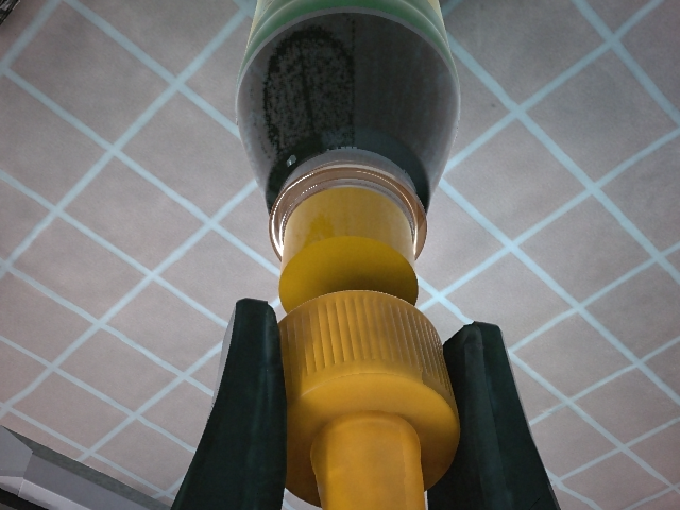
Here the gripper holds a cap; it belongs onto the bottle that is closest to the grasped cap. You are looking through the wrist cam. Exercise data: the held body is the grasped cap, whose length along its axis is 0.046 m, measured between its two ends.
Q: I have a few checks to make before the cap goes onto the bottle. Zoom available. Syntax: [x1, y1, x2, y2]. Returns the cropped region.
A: [140, 100, 550, 510]
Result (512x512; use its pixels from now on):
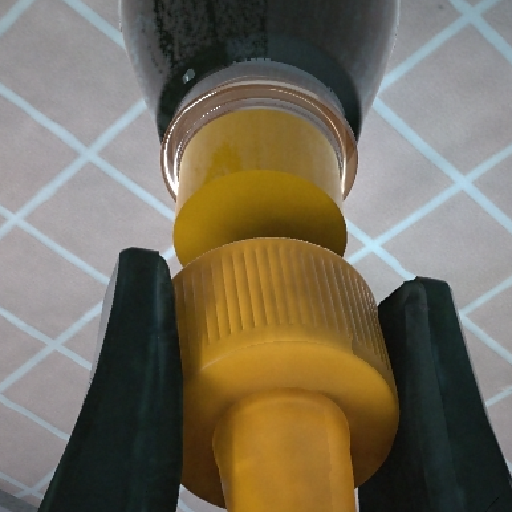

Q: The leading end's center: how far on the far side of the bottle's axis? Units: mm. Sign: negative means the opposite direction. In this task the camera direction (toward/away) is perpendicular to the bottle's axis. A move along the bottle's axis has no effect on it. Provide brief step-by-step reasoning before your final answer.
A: Leading end at [263, 330], bottle at [259, 240]
Gap along the axis ≈ 13.4 mm
Pushed straight on, it lands at [263, 265]
Its miss has a component of 25.2 px away from the camera
Scale that way ≈ 5.13 px/mm
Offset = 25.2 / 5.13 = 4.9 mm
=> +4.9

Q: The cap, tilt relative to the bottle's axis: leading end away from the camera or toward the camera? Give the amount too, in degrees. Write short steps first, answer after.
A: If it were straight, the cap would be seen about 46° from end-on
It's seen about 40° from end-on
Its back end leans 46 - 40 = 6° toward the camera, so its leading end points away from the camera
=> away, 6°

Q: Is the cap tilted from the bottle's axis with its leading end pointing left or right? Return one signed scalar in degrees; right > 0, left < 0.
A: -5
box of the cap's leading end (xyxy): [147, 234, 377, 415]
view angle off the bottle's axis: 40°
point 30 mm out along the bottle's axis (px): [259, 400]
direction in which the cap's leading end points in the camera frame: [-0.08, -0.52, 0.85]
